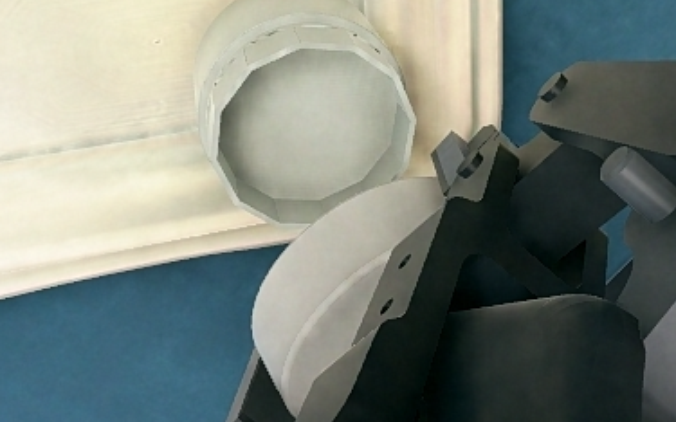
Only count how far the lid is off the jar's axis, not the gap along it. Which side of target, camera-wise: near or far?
Far.

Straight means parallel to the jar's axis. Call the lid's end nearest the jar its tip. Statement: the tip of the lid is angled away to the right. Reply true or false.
false

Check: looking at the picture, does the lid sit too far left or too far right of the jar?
Too far right

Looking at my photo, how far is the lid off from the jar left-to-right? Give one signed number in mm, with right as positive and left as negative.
+1 mm

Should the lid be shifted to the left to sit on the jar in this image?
Yes

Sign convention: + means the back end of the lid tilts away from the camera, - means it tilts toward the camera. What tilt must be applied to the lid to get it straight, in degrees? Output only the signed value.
-18
